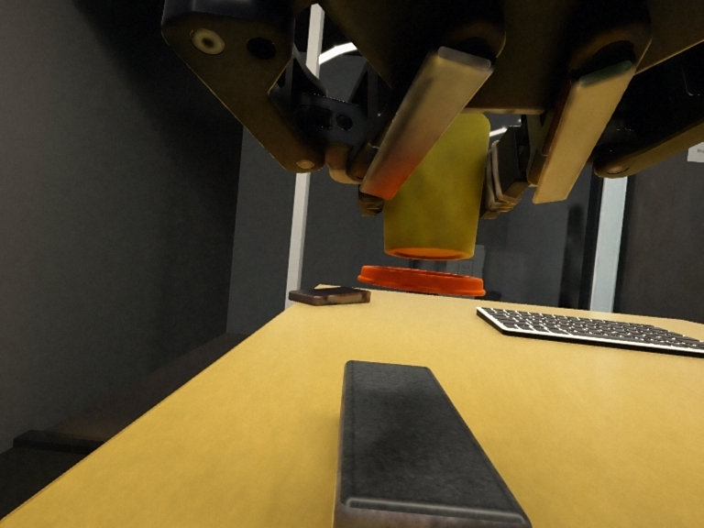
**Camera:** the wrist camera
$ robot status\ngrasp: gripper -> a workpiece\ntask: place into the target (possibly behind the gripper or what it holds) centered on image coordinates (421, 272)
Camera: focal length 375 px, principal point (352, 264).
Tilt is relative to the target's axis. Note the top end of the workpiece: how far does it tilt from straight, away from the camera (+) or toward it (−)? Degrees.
8°
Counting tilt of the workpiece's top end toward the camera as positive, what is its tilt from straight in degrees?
-8°
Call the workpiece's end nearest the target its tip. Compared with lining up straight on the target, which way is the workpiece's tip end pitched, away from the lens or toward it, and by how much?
Toward the lens, 8°
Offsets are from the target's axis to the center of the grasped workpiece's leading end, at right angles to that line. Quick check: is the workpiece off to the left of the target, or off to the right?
It's off to the right.
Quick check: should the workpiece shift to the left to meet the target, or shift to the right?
It should shift to the left.
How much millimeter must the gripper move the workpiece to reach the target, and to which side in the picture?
2 mm to the left
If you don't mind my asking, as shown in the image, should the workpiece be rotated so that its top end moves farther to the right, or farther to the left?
Its top end should move 3° farther to the right.
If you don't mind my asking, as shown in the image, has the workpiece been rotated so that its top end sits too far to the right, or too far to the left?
Its top end sits 3° too far to the left.
